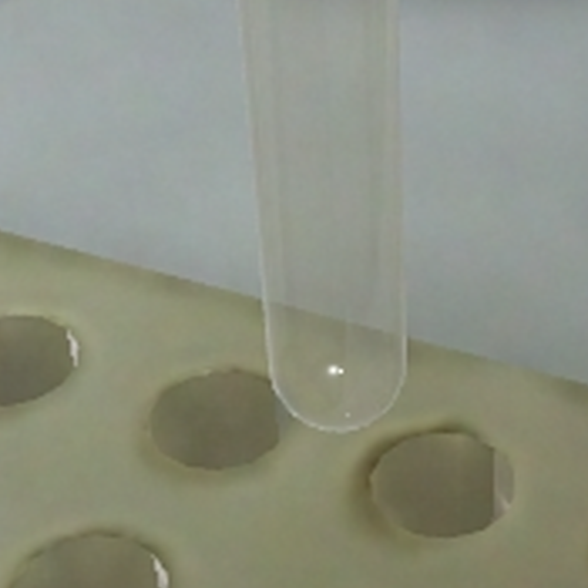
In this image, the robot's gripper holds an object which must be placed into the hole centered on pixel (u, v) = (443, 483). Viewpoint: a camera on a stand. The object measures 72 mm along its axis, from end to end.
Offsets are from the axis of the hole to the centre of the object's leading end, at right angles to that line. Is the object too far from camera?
Yes
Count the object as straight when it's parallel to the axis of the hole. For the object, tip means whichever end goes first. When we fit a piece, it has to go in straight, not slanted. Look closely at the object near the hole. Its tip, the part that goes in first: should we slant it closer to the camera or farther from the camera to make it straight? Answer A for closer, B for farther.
B
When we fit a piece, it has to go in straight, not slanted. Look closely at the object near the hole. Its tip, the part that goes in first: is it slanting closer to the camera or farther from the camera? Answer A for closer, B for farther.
A
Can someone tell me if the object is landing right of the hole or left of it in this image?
It's landing left of it.
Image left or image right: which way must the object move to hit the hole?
Image right
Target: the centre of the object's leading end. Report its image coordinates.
(340, 418)
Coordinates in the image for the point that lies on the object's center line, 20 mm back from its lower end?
(328, 206)
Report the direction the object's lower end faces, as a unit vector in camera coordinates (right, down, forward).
[0.01, 0.75, 0.66]
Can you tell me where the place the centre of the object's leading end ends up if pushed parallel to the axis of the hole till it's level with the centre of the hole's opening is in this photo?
(342, 446)
